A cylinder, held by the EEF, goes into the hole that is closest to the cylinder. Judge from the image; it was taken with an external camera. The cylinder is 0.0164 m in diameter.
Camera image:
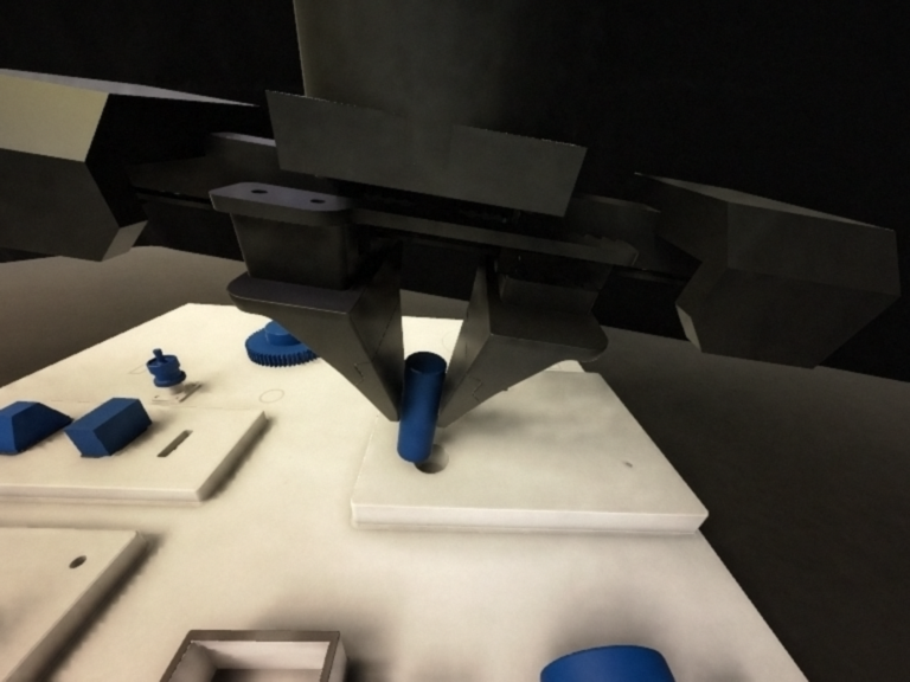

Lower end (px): [414, 448]
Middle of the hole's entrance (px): [431, 457]
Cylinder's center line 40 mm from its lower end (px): [424, 380]
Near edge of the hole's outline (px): [431, 473]
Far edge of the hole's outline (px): [431, 443]
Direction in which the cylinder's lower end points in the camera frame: [-0.16, 0.87, 0.47]
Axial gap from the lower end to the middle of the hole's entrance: 3.2 mm
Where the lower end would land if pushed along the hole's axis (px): [414, 453]
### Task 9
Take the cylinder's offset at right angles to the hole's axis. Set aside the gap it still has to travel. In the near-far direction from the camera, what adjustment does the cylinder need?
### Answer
Move it nearer the camera.
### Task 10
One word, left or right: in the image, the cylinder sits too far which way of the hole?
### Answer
left
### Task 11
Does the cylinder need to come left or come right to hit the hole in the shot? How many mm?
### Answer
Right, 7.9 mm
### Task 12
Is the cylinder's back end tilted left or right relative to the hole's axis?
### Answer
Right
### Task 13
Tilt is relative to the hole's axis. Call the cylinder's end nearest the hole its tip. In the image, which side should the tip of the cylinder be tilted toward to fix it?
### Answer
Right
